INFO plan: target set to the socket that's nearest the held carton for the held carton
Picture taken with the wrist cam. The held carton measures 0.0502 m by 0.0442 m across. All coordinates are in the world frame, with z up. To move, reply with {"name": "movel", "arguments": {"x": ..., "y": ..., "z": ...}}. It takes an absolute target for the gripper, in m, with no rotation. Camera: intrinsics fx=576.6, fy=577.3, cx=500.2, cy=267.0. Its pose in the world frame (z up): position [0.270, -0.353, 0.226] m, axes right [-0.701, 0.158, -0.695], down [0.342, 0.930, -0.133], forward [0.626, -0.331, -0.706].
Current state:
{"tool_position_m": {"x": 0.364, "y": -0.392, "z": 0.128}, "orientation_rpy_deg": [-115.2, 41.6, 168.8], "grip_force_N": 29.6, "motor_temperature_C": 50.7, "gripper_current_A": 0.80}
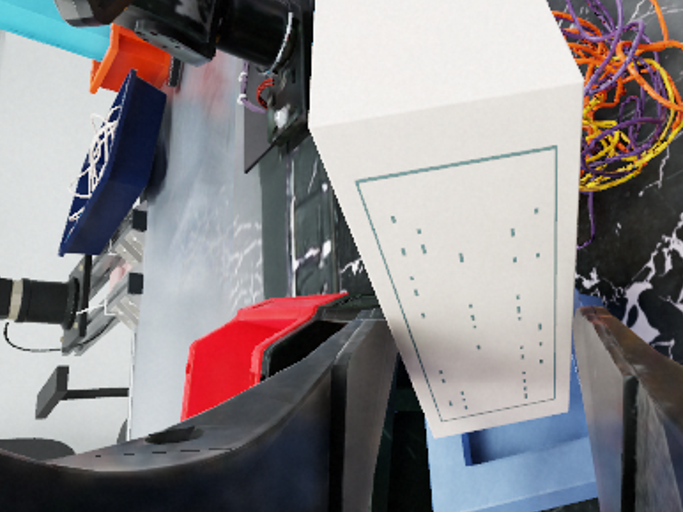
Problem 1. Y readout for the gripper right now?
-0.392 m

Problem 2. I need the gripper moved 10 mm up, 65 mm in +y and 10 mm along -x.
{"name": "movel", "arguments": {"x": 0.354, "y": -0.327, "z": 0.138}}
